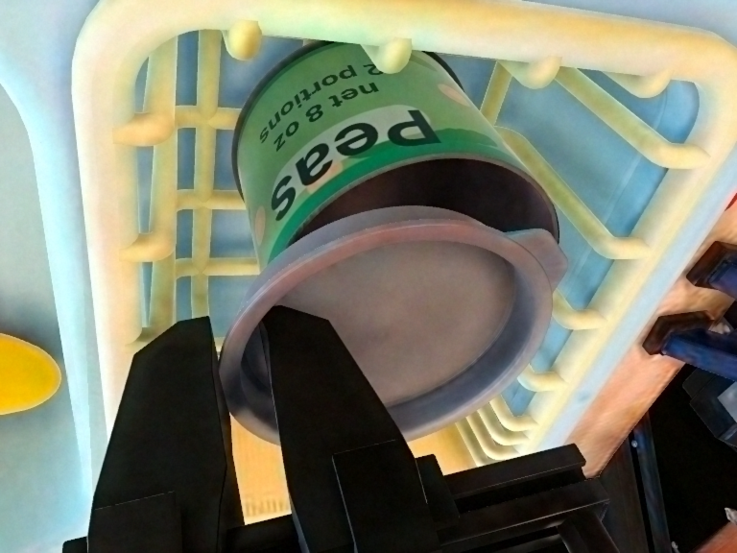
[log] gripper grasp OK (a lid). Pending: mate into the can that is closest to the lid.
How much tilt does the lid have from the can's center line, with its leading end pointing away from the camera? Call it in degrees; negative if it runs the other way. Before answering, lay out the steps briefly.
Leading end at [379, 320]
10 mm back along its center line: [393, 357]
If it were straight, that would be at [393, 357]
The difference has a component of 0.5 px further from the camera
At about 3.15 px/mm, that's 0.5 / 3.15 = 0.2 mm
Its tail end leans asin(0.2 / 10) = 1° that way, so its leading end points nearer to the camera
Answer: -1
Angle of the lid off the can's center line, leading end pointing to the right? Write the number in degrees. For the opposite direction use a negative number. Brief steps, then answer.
Leading end at [379, 320]
10 mm back along its center line: [393, 357]
If it were straight, that would be at [393, 357]
The difference has a component of 1.1 px to the left
At about 5.16 px/mm, that's 1.1 / 5.16 = 0.2 mm
Its tail end leans asin(0.2 / 10) = 1° that way, so its leading end points to the right
Answer: 1
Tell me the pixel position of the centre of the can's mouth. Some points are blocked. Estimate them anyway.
[418, 285]
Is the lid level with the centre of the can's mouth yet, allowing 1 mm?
No
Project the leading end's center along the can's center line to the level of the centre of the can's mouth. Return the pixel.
[372, 303]
